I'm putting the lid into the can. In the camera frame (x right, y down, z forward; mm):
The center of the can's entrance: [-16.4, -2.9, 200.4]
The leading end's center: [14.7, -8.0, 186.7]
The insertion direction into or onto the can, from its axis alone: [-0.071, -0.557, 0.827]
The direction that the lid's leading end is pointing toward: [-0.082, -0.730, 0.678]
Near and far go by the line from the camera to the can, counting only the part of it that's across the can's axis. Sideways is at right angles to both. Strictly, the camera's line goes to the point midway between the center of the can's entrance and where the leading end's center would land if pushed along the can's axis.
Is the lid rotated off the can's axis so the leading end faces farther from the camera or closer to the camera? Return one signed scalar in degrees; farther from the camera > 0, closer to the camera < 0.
-13.1
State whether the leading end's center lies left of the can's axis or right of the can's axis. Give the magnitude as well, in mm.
31 mm right
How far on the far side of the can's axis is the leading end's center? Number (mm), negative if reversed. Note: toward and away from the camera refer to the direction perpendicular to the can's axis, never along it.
-9
